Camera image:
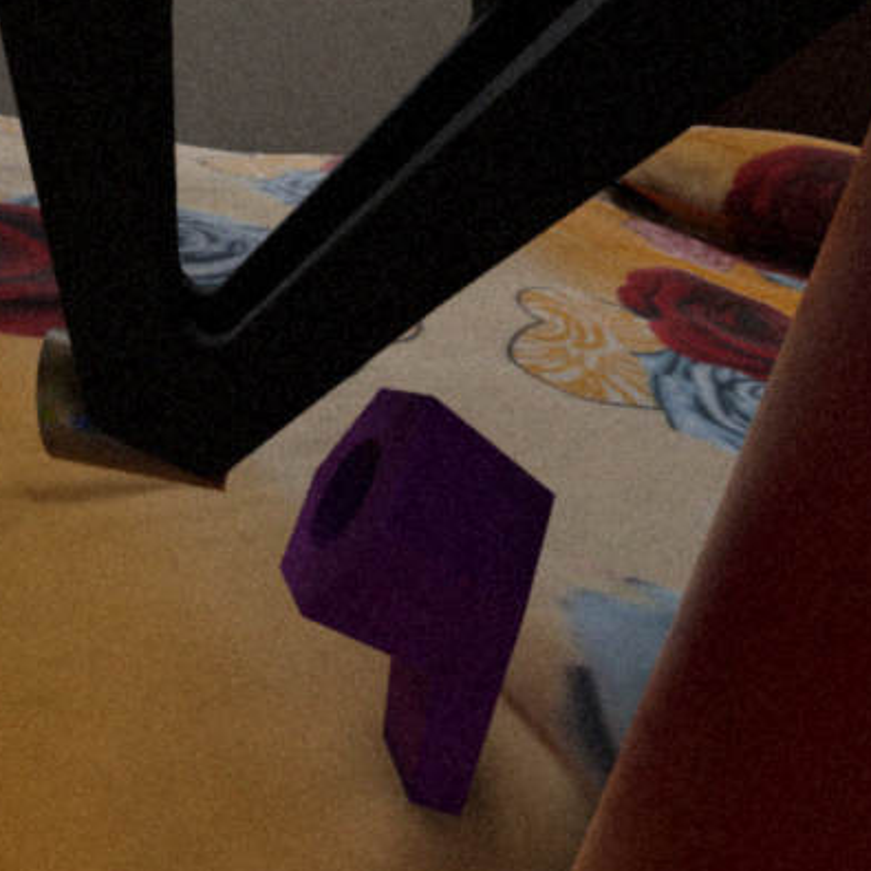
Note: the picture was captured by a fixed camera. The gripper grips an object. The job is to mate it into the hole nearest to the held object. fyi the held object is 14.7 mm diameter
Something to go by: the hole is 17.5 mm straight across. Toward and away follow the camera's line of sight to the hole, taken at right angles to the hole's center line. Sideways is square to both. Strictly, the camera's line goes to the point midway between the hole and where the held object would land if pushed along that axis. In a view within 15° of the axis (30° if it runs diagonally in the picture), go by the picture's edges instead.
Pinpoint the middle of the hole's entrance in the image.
(342, 493)
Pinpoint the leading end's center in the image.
(231, 435)
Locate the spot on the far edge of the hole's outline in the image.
(327, 484)
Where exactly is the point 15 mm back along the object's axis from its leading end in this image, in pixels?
(103, 406)
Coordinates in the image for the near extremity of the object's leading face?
(229, 438)
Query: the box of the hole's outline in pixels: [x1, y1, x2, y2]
[310, 438, 379, 549]
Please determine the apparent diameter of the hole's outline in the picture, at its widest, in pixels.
125 px
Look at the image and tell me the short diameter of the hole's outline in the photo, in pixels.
40 px
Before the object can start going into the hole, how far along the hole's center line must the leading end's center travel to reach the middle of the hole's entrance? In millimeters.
16.0 mm
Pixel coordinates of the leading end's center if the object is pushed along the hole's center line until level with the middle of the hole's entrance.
(332, 496)
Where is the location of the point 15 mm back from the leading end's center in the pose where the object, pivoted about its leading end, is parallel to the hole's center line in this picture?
(111, 364)
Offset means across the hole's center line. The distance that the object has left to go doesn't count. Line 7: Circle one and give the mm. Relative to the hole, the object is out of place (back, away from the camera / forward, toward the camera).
Back, away from the camera, 3.4 mm
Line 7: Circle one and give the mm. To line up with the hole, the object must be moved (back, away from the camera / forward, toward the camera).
Forward, toward the camera, 3.4 mm
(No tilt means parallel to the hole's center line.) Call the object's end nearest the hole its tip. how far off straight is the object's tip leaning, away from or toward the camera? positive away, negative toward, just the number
-7°
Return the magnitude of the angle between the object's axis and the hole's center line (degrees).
20 degrees
